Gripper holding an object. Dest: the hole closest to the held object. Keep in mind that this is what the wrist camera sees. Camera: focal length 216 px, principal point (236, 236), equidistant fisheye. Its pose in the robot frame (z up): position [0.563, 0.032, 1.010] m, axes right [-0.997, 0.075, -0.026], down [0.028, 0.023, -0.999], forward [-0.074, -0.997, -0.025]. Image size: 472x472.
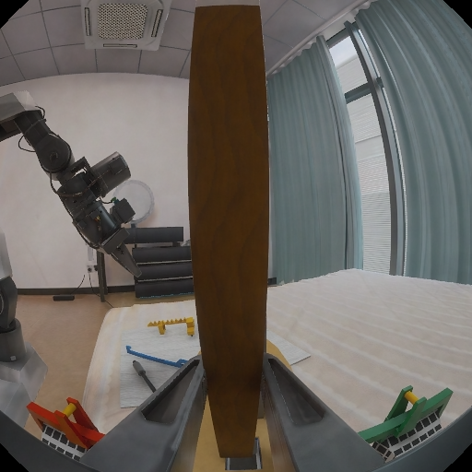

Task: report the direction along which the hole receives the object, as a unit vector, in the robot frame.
[0.00, 0.00, -1.00]

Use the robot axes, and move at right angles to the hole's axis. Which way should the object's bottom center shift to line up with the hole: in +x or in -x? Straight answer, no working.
-x

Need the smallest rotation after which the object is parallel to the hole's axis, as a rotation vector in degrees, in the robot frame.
[10, 0, 0]

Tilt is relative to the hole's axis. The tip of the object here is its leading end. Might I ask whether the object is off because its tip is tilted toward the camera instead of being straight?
No

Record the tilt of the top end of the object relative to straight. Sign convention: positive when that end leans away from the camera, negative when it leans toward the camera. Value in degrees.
-10°

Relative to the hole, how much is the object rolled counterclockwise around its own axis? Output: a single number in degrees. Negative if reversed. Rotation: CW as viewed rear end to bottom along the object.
0

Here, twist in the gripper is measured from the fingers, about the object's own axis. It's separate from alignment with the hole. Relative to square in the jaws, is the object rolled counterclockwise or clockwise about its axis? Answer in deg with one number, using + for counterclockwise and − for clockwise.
0

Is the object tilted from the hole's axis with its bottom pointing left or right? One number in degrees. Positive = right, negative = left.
-1

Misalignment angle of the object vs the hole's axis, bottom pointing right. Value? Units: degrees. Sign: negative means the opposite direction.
-1

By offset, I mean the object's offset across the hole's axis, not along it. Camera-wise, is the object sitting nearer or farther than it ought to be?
farther

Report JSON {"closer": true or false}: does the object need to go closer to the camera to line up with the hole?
{"closer": true}
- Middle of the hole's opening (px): (243, 453)
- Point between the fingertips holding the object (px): (233, 363)
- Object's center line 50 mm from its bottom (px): (234, 415)
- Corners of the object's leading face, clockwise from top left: (221, 434), (250, 433), (252, 457), (220, 458)
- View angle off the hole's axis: 31°
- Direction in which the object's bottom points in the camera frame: [0.01, 0.98, 0.21]
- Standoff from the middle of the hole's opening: 3 mm
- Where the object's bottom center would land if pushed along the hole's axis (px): (236, 448)
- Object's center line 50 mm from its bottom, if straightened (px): (233, 404)
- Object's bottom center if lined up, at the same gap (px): (243, 451)
